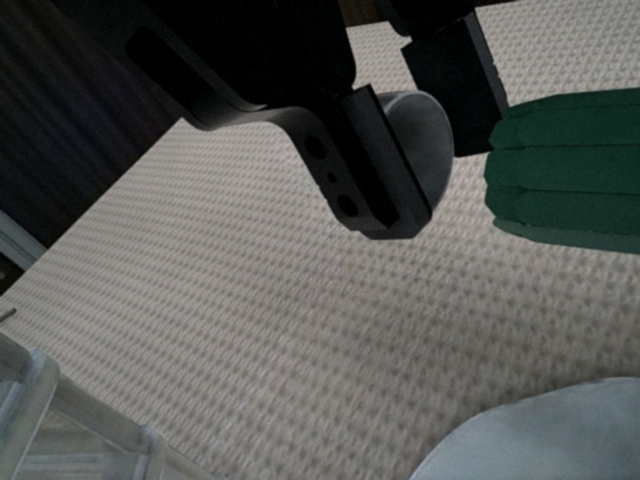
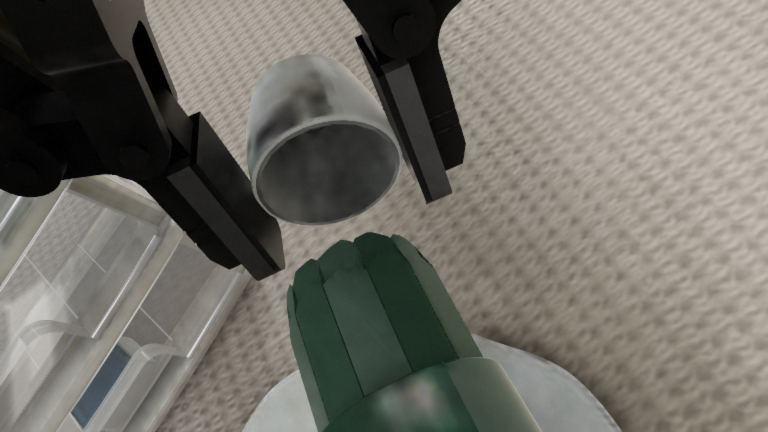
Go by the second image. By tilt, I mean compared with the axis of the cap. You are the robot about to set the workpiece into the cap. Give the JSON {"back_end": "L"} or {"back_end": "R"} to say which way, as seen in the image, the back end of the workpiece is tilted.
{"back_end": "R"}
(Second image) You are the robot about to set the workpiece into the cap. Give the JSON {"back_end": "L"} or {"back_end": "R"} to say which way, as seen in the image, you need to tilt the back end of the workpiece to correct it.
{"back_end": "L"}
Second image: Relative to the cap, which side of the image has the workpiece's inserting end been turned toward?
Left
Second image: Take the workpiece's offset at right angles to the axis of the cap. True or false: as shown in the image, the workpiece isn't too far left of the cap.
False
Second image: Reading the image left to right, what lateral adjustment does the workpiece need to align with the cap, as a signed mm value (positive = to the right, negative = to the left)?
+1.9 mm
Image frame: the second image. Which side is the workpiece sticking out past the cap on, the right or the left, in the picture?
left
